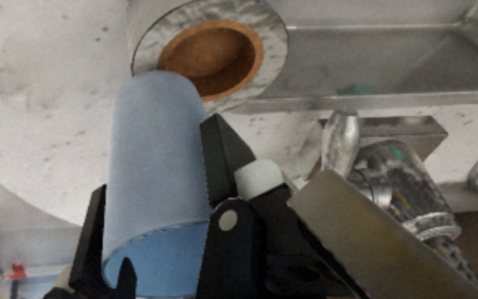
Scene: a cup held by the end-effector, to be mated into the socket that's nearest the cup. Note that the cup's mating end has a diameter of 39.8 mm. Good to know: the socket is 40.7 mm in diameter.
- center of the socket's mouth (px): (210, 64)
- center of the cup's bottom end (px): (154, 102)
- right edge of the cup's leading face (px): (197, 90)
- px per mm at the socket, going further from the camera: 1.6
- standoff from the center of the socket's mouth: 10.4 mm
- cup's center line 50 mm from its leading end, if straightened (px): (175, 214)
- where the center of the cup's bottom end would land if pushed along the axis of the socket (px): (151, 85)
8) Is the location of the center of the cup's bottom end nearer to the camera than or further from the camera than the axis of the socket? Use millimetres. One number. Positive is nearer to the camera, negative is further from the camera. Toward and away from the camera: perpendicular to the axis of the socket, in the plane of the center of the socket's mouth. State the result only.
-3.1
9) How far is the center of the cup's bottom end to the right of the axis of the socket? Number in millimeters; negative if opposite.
-28.0
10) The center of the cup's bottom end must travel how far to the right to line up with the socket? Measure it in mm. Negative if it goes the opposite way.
+28.0
